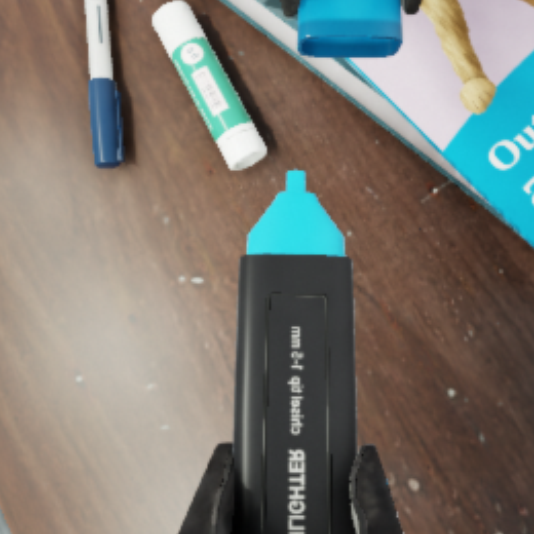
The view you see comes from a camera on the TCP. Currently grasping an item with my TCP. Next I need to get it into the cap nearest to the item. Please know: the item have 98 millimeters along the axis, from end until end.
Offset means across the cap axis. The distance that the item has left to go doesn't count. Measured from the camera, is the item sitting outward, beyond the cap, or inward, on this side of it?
Outward
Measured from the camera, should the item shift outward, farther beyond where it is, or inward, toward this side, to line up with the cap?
Inward
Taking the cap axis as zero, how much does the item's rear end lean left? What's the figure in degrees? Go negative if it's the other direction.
0
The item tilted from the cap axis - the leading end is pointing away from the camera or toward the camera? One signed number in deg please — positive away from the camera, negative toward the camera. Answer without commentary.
+16
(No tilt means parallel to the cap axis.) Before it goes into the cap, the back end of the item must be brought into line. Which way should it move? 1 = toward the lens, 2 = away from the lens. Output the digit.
2
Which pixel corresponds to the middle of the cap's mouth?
(349, 47)
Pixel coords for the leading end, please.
(296, 169)
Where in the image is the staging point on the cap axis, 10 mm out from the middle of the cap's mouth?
(350, 84)
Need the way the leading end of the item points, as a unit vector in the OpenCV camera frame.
[0.01, -0.92, 0.40]
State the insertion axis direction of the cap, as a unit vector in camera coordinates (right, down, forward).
[-0.01, -0.99, 0.14]
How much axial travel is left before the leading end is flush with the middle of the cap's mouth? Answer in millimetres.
31.4 mm
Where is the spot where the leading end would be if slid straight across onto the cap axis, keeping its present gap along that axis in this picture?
(351, 166)
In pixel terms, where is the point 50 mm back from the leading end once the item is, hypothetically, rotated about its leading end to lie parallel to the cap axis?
(297, 369)
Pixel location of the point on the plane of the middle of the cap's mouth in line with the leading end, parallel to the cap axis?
(295, 53)
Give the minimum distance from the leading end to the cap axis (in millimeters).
14.5 mm
